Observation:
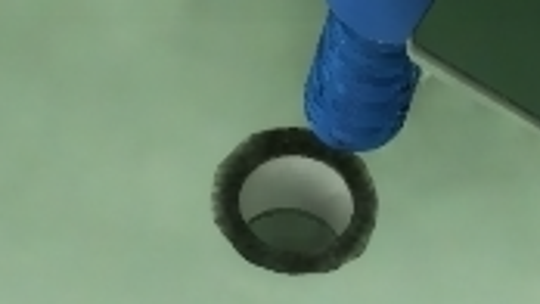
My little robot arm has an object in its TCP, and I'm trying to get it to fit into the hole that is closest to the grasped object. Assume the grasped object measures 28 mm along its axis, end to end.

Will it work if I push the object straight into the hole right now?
No. Swing the object's upper end 4° to the left, pivoting on its bottom. Shift the object 3.2 mm to the left and 4.4 mm toward the viewer. Then slide it straight in.
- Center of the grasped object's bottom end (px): (354, 106)
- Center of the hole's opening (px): (296, 201)
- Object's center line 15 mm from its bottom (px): (385, 6)
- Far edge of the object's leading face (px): (360, 61)
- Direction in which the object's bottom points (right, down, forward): [-0.14, 0.42, 0.90]
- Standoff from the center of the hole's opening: 7.8 mm
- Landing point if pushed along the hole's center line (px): (345, 157)
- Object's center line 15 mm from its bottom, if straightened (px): (370, 4)
